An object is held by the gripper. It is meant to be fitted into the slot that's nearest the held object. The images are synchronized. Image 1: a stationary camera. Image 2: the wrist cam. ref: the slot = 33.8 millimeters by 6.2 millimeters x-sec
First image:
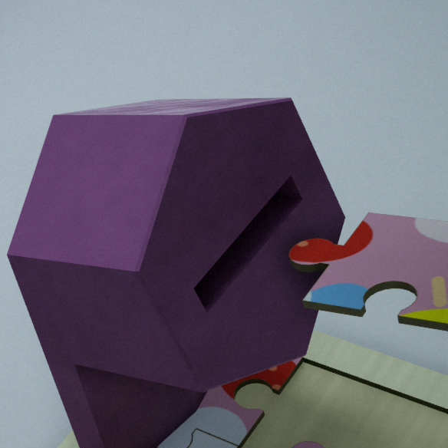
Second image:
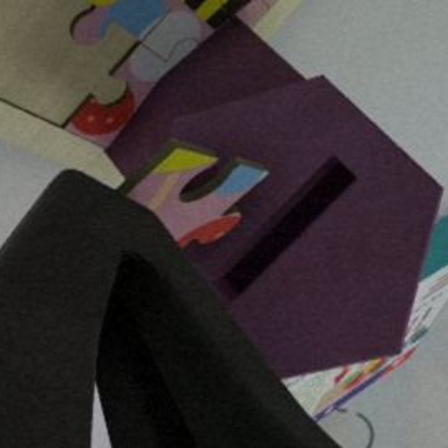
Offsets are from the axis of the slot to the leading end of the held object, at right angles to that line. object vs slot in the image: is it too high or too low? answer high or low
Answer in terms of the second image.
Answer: high
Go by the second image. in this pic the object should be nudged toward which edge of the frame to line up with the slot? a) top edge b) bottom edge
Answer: b
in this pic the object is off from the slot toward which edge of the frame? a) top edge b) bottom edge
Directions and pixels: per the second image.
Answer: a
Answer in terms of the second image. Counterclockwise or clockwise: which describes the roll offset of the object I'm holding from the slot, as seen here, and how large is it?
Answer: Clockwise, 7°.
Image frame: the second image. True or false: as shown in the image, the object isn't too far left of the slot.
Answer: False
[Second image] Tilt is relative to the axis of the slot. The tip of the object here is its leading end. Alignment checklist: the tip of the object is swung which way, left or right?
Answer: right
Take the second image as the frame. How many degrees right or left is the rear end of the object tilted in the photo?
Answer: 13° left.
